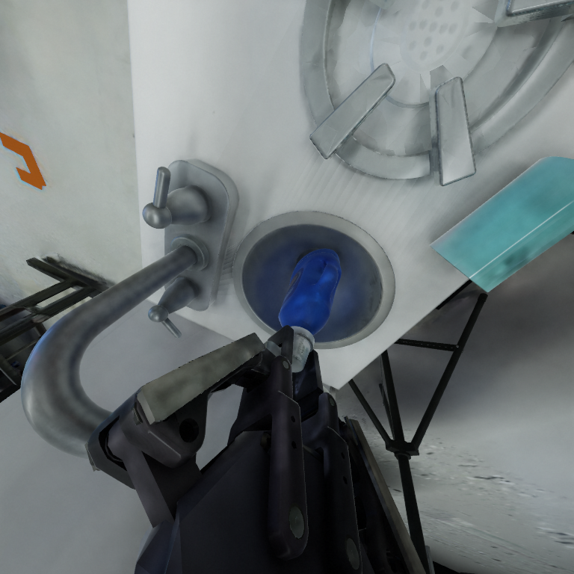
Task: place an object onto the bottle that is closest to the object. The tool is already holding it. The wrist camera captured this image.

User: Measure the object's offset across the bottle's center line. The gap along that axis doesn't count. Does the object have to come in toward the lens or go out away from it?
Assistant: out

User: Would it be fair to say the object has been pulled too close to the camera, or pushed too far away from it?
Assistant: pulled

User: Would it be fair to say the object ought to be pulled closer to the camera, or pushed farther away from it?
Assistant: pushed
